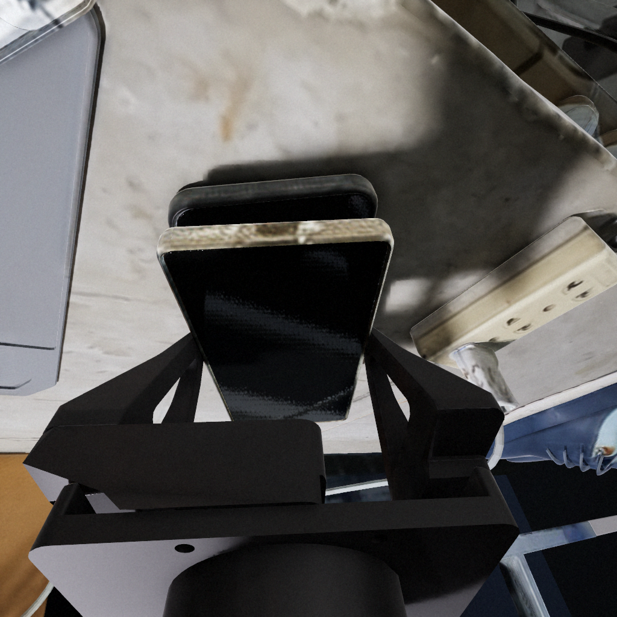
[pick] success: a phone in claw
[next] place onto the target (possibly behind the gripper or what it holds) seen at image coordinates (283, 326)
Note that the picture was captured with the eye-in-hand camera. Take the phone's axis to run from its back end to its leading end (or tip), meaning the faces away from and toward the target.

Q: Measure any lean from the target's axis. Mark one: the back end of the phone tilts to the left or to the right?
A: left
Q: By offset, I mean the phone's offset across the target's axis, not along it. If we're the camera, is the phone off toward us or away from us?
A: toward us
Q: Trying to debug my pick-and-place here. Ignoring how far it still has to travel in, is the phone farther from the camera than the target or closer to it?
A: Closer
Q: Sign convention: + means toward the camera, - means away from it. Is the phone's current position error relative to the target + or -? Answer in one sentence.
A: The error is +.
